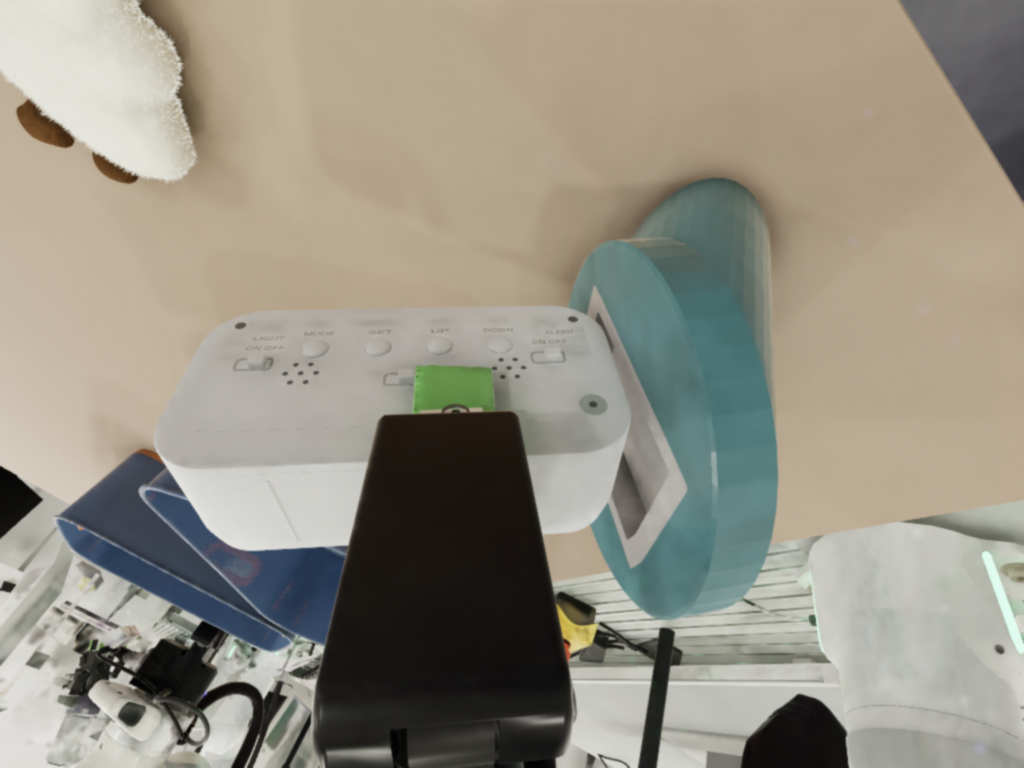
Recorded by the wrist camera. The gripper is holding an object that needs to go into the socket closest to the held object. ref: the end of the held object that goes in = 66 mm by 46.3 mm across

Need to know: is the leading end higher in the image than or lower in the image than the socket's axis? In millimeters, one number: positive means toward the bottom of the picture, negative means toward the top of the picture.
-4.9
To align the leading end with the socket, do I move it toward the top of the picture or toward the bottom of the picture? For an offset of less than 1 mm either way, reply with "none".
down
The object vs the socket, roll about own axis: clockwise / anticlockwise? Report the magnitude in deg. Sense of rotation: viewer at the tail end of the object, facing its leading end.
6° anticlockwise
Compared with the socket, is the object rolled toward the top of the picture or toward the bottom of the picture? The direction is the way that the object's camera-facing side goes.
up
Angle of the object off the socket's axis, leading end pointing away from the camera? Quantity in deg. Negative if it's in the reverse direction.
-4
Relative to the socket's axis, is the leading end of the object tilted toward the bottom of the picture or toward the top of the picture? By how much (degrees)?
5° down
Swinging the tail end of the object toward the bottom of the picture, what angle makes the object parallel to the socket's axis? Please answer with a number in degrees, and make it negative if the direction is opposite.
+5
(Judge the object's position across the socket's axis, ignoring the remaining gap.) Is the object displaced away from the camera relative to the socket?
No
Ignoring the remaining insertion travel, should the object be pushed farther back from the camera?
Yes.
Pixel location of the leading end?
(608, 412)
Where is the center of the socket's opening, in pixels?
(613, 425)
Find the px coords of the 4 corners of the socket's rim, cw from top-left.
(597, 309), (670, 474), (628, 545), (576, 395)
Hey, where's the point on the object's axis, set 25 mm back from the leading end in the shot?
(538, 415)
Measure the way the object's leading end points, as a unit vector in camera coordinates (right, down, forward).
[1.00, -0.03, 0.09]
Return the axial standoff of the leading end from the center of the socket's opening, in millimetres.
2.1
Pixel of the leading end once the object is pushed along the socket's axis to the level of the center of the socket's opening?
(613, 411)
